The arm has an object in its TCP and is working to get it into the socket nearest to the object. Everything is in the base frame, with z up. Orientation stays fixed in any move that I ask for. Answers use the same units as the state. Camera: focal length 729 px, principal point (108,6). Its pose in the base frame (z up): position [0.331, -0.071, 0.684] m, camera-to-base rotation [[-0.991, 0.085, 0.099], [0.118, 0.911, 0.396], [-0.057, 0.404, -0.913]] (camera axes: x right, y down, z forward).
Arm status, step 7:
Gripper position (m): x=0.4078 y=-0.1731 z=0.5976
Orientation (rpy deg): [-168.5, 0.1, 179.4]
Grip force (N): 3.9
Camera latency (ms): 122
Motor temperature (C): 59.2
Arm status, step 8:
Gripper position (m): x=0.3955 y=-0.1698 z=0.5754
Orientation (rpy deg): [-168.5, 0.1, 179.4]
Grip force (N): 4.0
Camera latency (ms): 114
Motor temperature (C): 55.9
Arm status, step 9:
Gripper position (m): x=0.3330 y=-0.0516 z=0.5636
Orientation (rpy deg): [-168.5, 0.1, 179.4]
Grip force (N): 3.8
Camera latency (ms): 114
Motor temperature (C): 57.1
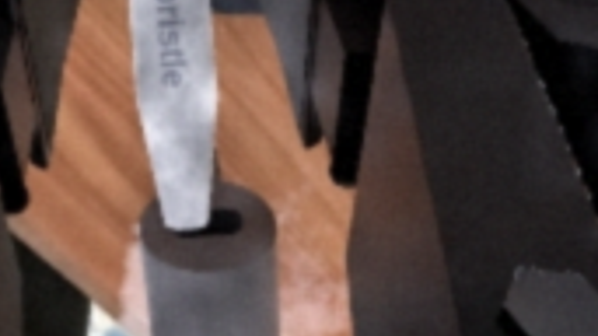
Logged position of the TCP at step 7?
x=0.4078 y=-0.1731 z=0.5976
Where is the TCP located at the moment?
x=0.3330 y=-0.0516 z=0.5636
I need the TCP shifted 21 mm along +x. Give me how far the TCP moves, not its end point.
x=0.0210 y=0.0000 z=0.0000
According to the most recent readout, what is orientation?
[-168.5, 0.1, 179.4]
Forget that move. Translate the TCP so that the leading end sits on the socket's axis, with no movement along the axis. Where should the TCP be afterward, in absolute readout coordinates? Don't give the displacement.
x=0.3288 y=-0.0516 z=0.5564
